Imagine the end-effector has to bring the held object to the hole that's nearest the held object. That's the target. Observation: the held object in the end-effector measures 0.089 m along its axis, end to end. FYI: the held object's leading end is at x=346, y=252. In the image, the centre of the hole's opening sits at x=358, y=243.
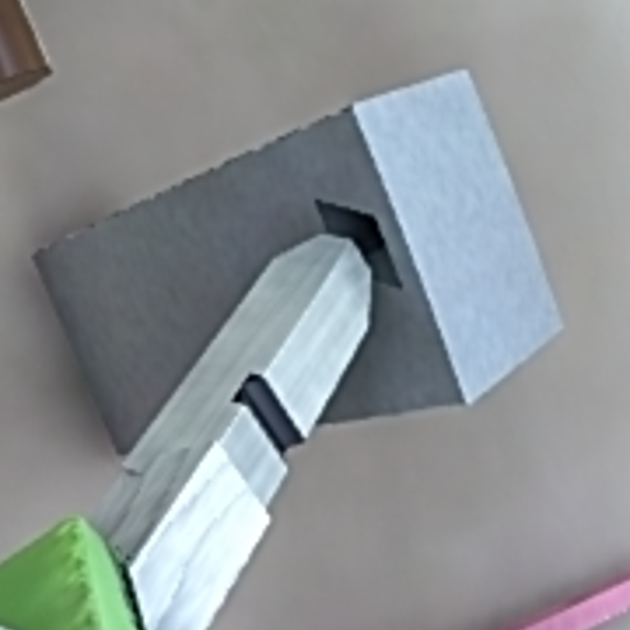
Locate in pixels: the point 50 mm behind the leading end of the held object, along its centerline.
x=212, y=460
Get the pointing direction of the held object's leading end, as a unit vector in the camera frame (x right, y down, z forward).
[0.49, -0.63, 0.61]
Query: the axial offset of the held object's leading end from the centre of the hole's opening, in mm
3 mm
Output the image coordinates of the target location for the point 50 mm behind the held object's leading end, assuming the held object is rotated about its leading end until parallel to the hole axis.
x=110, y=374
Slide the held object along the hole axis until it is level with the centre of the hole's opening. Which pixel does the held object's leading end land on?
x=359, y=246
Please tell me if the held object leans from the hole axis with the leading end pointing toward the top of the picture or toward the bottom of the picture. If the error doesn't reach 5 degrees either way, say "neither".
up
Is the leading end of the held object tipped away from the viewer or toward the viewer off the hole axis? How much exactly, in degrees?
away, 8 degrees
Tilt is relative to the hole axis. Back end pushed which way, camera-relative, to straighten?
Away from the camera.
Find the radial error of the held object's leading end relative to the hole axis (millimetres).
1 mm
